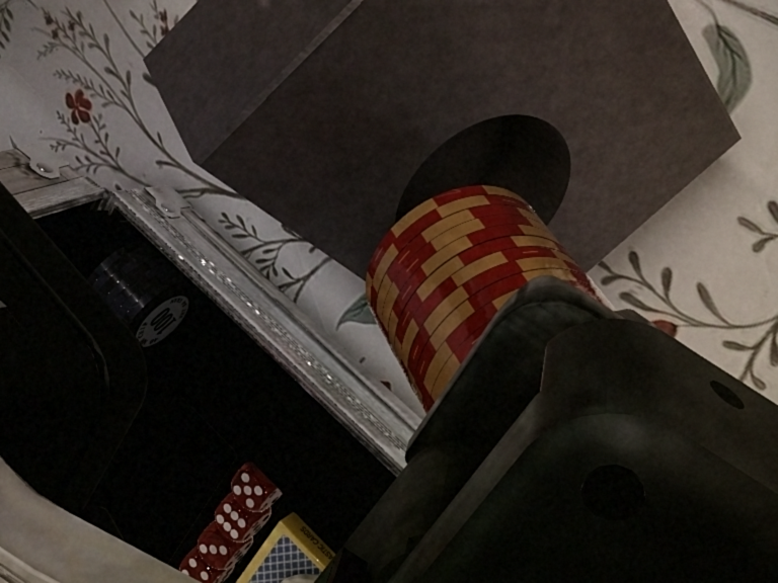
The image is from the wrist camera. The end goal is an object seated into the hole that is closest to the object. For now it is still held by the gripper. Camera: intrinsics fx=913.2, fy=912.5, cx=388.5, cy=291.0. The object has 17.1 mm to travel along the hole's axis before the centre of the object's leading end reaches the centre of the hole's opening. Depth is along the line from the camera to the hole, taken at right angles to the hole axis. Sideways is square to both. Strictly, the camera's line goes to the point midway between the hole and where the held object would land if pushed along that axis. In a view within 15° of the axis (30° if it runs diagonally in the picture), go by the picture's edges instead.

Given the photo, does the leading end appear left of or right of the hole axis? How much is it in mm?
Left, 14 mm
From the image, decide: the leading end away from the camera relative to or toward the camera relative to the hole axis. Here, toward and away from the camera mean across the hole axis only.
Toward
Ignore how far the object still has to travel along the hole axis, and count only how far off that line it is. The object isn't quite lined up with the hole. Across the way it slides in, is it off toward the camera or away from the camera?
toward
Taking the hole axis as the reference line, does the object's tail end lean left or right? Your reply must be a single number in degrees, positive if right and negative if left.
-1
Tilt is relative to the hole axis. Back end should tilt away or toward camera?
away
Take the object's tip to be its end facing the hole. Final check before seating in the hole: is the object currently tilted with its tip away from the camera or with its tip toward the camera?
It is tilted with its tip 4° away from the camera.
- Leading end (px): [454, 265]
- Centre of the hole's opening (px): [484, 201]
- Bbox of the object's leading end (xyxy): [365, 185, 539, 337]
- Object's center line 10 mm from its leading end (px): [474, 295]
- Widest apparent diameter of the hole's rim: 201 px
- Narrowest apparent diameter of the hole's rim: 132 px
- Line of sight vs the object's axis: 46°
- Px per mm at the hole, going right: 4.5
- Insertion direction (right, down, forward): [-0.41, -0.64, 0.65]
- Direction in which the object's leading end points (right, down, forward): [-0.35, -0.62, 0.70]
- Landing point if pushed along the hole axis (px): [419, 217]
